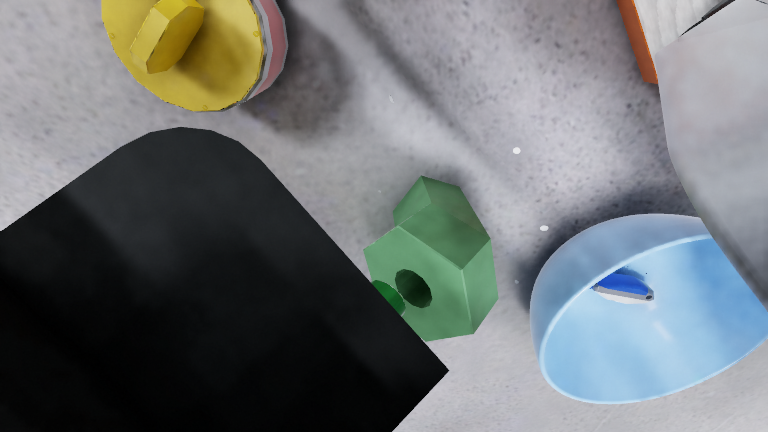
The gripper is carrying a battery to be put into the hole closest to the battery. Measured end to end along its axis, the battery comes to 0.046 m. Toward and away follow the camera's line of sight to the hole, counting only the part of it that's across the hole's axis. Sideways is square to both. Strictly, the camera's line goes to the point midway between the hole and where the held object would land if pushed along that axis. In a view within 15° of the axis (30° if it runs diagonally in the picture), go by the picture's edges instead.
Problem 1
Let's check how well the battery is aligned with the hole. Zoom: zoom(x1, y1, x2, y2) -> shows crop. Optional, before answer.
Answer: zoom(340, 220, 480, 360)
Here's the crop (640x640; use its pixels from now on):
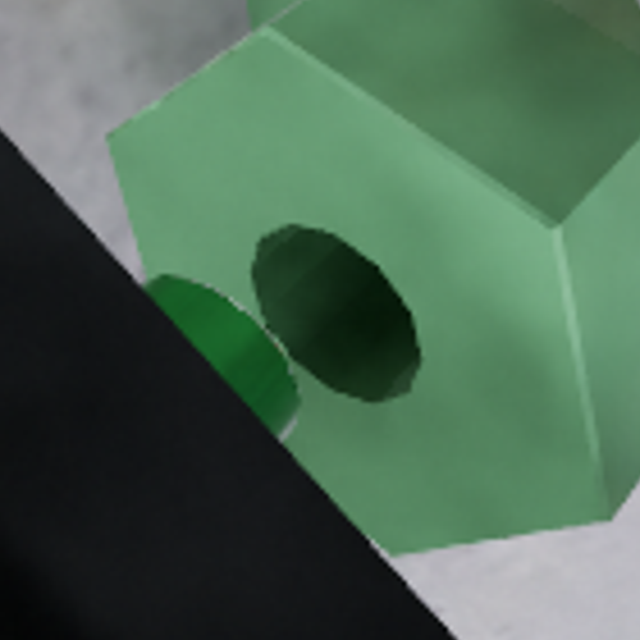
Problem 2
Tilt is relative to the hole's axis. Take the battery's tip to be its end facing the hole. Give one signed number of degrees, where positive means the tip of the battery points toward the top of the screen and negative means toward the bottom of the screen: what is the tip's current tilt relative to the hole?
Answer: 6
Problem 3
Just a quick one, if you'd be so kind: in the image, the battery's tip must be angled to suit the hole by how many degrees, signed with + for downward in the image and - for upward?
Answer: +6°
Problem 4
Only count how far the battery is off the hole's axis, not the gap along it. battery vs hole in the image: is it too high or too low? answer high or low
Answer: high
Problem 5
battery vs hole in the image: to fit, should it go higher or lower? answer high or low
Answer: low
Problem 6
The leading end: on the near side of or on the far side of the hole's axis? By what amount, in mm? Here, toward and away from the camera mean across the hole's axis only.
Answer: 10.6 mm to the near side
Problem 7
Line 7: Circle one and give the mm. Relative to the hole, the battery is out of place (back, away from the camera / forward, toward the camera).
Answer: Forward, toward the camera, 10.6 mm
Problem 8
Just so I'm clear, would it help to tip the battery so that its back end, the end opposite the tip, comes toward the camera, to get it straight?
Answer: Yes
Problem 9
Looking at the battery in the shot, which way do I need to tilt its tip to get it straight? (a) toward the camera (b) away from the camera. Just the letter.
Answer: b
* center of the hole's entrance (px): [332, 314]
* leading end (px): [224, 345]
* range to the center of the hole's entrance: 14.4 cm
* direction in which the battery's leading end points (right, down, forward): [0.60, -0.53, 0.60]
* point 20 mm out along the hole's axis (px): [198, 444]
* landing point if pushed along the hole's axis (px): [351, 229]
